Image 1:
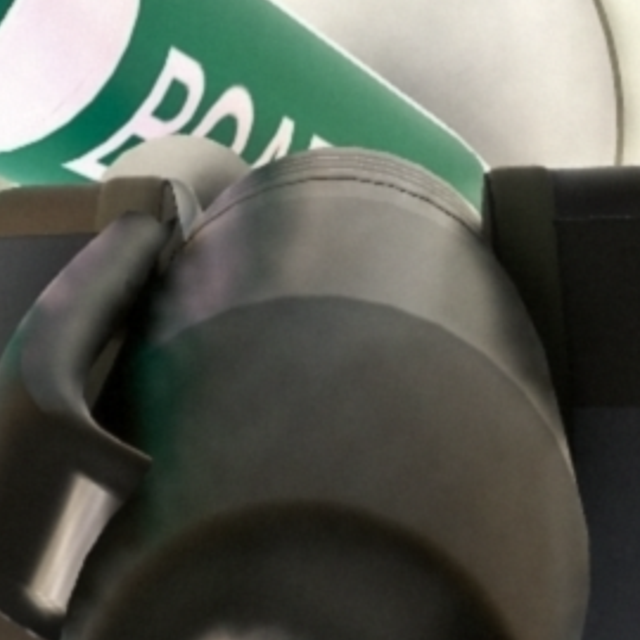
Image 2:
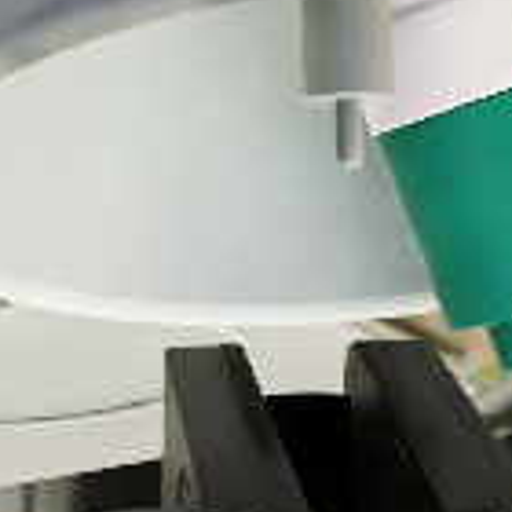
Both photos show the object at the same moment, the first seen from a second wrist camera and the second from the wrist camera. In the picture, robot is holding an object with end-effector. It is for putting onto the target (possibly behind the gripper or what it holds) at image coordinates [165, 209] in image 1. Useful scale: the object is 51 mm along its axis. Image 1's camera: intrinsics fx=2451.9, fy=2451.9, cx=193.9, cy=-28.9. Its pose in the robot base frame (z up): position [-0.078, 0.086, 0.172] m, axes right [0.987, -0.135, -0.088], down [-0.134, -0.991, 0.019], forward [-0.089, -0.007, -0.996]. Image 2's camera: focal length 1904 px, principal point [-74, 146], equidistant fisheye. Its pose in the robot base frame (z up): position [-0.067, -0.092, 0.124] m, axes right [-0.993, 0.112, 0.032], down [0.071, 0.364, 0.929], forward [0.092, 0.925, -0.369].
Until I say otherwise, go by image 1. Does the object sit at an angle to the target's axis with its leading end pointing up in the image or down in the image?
Down
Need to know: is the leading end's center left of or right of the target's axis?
Right
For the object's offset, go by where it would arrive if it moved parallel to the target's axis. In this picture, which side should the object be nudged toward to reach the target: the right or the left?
It should be nudged toward the left.
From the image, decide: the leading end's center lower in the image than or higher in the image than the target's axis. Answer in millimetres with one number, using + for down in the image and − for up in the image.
1
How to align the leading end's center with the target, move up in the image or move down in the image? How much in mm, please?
Up, 1 mm
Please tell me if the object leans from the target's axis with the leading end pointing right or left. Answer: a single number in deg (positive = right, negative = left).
-1
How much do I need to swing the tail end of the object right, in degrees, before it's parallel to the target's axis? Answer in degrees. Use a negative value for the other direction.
-1
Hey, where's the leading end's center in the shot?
[341, 320]
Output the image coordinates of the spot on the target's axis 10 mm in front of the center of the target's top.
[141, 238]
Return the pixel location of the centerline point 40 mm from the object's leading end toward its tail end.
[308, 589]
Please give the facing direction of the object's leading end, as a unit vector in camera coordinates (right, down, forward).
[0.08, 0.01, 1.00]
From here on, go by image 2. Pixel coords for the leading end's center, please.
[288, 406]
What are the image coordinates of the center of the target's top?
[351, 167]
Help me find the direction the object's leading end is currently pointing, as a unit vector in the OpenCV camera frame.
[-0.02, -0.94, 0.34]
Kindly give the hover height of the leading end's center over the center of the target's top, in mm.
23 mm
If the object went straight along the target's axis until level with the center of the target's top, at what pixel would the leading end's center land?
[265, 165]
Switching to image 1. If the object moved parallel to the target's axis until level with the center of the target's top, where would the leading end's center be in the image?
[355, 237]
